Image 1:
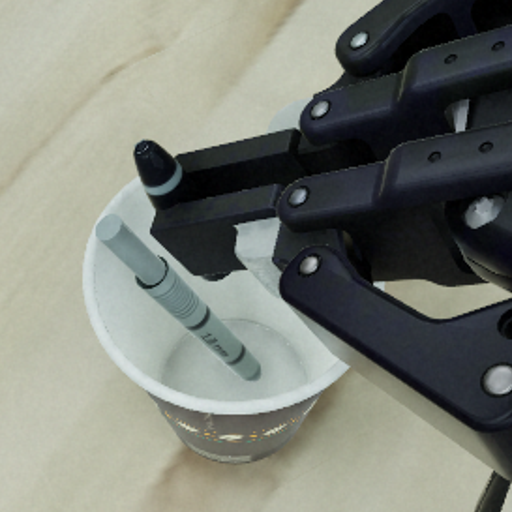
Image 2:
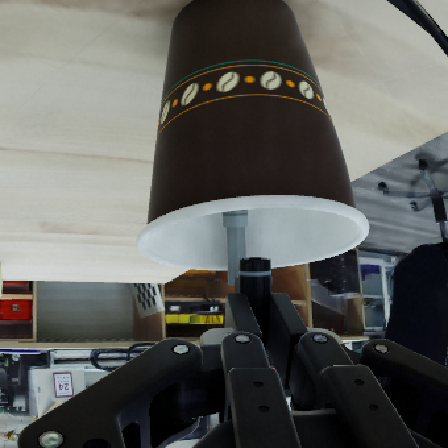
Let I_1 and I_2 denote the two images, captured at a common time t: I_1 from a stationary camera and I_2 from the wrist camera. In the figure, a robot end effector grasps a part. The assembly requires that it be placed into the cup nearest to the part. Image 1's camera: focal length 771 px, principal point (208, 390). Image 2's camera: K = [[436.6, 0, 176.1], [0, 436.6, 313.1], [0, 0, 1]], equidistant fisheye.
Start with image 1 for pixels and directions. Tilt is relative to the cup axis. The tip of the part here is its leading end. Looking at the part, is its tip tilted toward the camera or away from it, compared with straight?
toward

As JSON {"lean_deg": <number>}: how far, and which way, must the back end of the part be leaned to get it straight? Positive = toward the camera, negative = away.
{"lean_deg": 5}

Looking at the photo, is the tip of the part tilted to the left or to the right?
To the right.

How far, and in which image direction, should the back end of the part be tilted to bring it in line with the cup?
17° to the right

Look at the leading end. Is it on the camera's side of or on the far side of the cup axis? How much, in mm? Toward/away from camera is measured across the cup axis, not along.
far side, 0.3 mm

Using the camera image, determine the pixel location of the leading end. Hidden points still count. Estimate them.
(216, 263)

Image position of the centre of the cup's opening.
(232, 269)

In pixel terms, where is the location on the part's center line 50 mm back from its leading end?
(145, 149)

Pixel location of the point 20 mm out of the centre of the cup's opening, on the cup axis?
(230, 233)

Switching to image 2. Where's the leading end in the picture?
(254, 258)

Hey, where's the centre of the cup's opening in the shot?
(253, 246)

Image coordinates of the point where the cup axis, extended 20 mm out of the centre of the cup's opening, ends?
(257, 298)

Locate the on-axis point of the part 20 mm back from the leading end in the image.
(255, 309)

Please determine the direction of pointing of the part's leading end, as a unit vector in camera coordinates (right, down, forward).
[-0.03, -0.98, -0.20]

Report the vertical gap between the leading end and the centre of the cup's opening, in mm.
3.8 mm

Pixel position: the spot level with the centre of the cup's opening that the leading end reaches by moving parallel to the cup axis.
(254, 248)

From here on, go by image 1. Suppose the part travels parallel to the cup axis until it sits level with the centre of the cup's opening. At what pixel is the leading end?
(217, 269)

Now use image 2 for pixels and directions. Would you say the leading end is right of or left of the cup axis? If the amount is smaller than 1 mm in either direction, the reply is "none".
none

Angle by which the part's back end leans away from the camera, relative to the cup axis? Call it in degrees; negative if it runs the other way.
+18

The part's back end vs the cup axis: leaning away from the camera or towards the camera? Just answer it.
away
